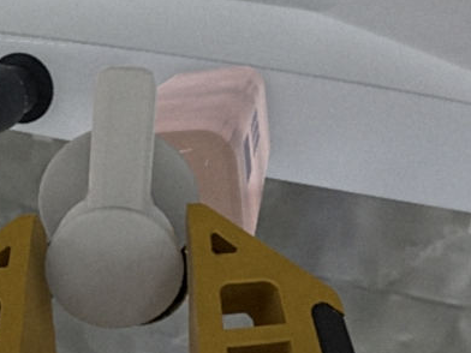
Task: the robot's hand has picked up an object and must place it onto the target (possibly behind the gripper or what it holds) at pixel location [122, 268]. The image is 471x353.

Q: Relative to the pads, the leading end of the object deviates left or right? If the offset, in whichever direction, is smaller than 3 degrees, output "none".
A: none
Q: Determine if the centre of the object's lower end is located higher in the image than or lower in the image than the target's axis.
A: higher
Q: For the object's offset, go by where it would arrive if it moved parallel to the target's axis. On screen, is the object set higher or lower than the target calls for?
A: higher
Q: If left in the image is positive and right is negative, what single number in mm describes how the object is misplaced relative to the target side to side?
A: -1 mm
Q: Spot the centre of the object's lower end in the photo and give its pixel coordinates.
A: (118, 203)
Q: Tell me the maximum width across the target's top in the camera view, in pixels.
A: 141 px
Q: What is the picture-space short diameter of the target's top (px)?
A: 118 px
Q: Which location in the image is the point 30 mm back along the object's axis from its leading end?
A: (115, 255)
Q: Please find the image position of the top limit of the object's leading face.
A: (119, 125)
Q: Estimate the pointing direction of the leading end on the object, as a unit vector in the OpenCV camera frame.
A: [0.05, -0.23, 0.97]
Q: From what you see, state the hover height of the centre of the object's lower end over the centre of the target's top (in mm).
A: 8 mm
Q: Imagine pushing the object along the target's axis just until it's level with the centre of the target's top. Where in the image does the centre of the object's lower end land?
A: (127, 193)
